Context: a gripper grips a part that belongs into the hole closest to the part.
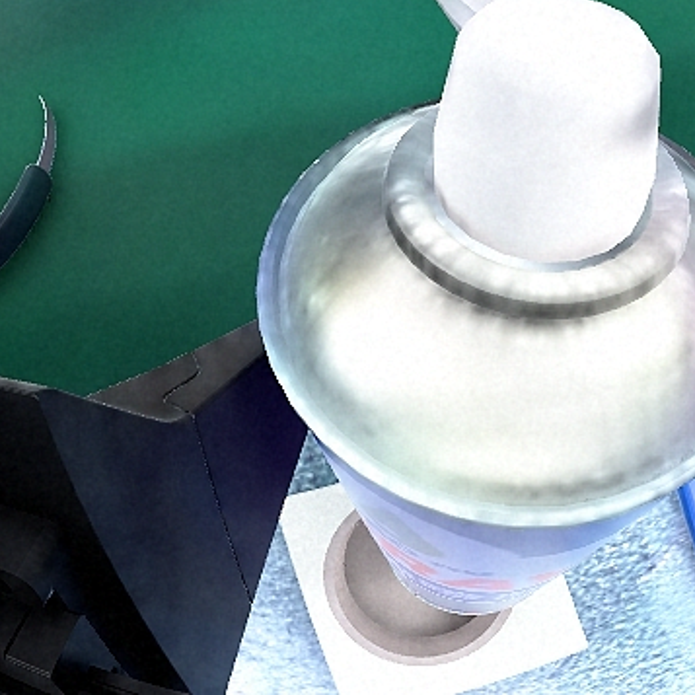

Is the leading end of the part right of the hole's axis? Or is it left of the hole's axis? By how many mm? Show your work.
Leading end at (473, 527), hole at (420, 579)
Gap along the axis ≈ 12.9 mm
Pushed straight in, it lands at (470, 523)
Its miss has a component of 49.6 px right
Scale that way ≈ 2.59 px/mm
Offset = 49.6 / 2.59 = 19.2 mm
So: right, 19.2 mm

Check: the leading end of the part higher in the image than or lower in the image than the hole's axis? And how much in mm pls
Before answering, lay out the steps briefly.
Leading end at (473, 527), hole at (420, 579)
Gap along the axis ≈ 12.9 mm
Pushed straight in, it lands at (470, 523)
Its miss has a component of 54.9 px up in the image
Scale that way ≈ 2.43 px/mm
Offset = 54.9 / 2.43 = 22.6 mm
So: higher, 22.6 mm

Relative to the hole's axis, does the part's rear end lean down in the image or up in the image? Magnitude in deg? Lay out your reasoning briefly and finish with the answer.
Leading end at (473, 527)
50 mm back along its center line: (480, 493)
If it were straight, that would be at (488, 545)
The difference has a component of 51.4 px up in the image
At about 3.34 px/mm, that's 51.4 / 3.34 = 15.4 mm
Its rear end leans asin(15.4 / 50) = 18° that way, so its leading end points down in the image
So: up, 18°

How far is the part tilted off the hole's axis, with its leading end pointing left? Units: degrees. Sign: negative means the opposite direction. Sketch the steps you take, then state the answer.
Leading end at (473, 527)
50 mm back along its center line: (480, 493)
If it were straight, that would be at (488, 545)
The difference has a component of 6.0 px left
At about 3.48 px/mm, that's 6.0 / 3.48 = 1.7 mm
Its rear end leans asin(1.7 / 50) = 2° that way, so its leading end points right
So: -2
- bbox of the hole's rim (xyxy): [333, 496, 508, 657]
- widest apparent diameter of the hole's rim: 175 px
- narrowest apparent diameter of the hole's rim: 160 px
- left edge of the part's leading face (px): (381, 527)
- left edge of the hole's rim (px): (333, 575)
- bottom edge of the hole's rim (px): (421, 657)
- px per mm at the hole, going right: 2.6
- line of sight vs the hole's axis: 11°
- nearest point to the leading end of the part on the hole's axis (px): (420, 585)
